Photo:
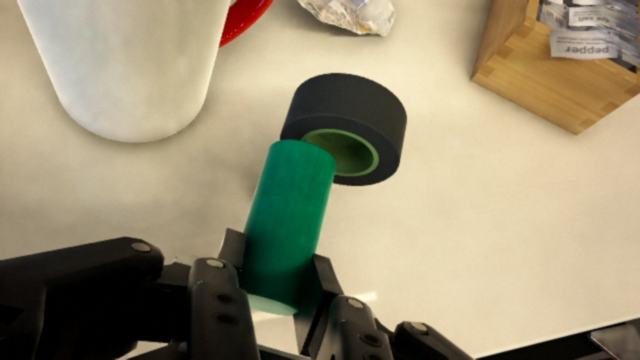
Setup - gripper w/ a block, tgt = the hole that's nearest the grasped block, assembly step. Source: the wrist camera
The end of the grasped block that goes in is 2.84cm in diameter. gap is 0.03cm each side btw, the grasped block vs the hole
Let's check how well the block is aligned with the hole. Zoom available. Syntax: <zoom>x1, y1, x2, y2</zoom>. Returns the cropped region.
<zoom>160, 90, 420, 350</zoom>
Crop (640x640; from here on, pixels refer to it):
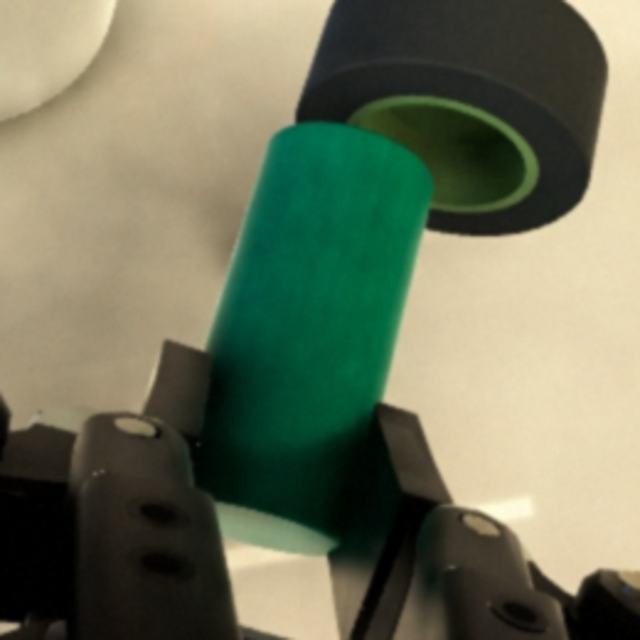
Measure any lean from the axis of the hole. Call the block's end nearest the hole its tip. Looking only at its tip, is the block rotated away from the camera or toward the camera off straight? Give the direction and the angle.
Toward the camera, 4°
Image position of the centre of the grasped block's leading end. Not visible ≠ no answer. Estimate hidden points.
[351, 166]
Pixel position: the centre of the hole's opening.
[439, 157]
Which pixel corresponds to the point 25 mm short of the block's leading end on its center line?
[312, 303]
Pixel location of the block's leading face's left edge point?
[267, 144]
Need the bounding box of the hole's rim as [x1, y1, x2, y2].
[354, 103, 525, 206]
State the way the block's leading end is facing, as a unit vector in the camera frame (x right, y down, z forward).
[0.22, -0.87, 0.44]
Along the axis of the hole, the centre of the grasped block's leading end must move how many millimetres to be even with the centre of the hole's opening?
5.2 mm
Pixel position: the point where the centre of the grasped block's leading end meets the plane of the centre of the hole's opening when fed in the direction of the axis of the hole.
[358, 140]
